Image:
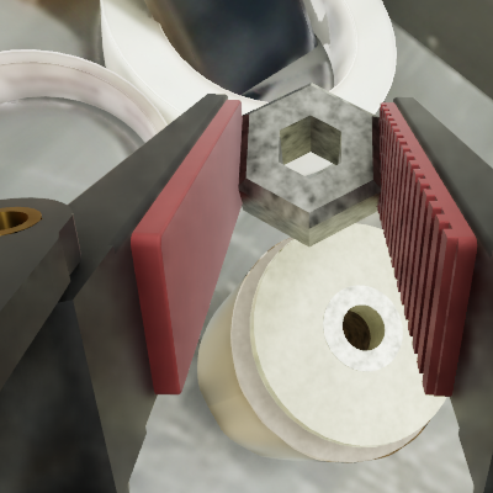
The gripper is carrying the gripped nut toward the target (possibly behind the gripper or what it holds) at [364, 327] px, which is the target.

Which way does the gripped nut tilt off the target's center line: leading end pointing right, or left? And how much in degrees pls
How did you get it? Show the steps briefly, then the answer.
Leading end at [310, 180]
10 mm back along its center line: [310, 159]
If it were straight, that would be at [325, 160]
The difference has a component of 14.7 px left
At about 4.37 px/mm, that's 14.7 / 4.37 = 3.4 mm
Its tail end leans asin(3.4 / 10) = 20° that way, so its leading end points right
So: 20° right
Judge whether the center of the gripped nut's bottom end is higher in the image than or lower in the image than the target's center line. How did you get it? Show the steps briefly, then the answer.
Leading end at [310, 180], target at [364, 327]
Gap along the axis ≈ 36.3 mm
Pushed straight on, it lands at [269, 233]
Its miss has a component of 83.6 px up in the image
Scale that way ≈ 3.24 px/mm
Offset = 83.6 / 3.24 = 25.8 mm
So: higher
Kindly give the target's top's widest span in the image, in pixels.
229
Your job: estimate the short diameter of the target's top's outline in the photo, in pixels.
201
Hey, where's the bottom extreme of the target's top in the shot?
[367, 446]
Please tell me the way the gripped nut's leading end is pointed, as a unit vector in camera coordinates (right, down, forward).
[-0.01, 0.31, 0.95]
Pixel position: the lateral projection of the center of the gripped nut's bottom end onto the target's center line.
[428, 297]
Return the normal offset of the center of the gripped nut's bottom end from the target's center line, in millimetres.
39.6
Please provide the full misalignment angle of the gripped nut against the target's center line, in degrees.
20
